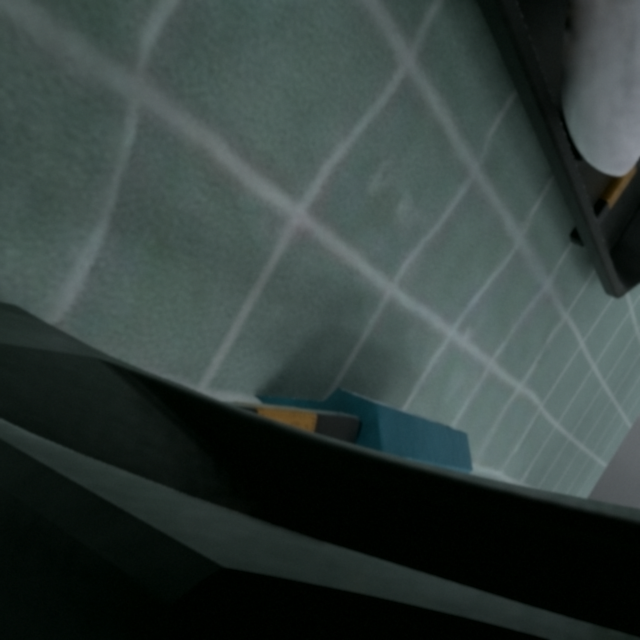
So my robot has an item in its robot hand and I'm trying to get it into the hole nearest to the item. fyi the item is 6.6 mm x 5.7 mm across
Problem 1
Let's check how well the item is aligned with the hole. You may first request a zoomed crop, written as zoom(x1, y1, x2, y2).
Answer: zoom(300, 370, 410, 480)
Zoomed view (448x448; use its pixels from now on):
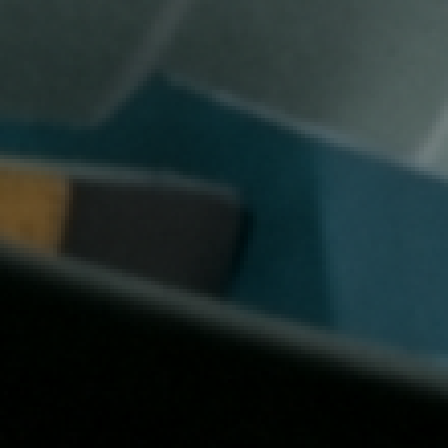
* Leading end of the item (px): [187, 246]
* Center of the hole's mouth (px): [170, 263]
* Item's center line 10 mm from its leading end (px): [89, 241]
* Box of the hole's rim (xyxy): [82, 160, 260, 369]
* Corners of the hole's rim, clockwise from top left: [141, 160], [260, 211], [201, 369], [82, 314]
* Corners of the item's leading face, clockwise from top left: [150, 169], [250, 192], [224, 325], [124, 298]
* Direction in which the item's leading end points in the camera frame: [0.48, 0.16, 0.86]
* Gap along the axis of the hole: 3 mm
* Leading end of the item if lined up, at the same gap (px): [138, 256]
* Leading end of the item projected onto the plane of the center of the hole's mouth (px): [218, 253]
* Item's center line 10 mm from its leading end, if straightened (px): [84, 222]
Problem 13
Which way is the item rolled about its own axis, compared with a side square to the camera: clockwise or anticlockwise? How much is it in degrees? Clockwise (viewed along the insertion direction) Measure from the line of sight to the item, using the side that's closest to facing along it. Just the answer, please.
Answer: Clockwise, 10 deg
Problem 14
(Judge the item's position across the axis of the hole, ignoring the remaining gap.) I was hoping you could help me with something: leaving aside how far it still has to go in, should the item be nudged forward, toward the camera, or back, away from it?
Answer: back
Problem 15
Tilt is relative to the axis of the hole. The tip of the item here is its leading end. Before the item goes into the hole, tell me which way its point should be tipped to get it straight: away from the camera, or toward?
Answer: Toward
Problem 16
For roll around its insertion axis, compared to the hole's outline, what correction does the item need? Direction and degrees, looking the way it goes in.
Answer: Clockwise 8°
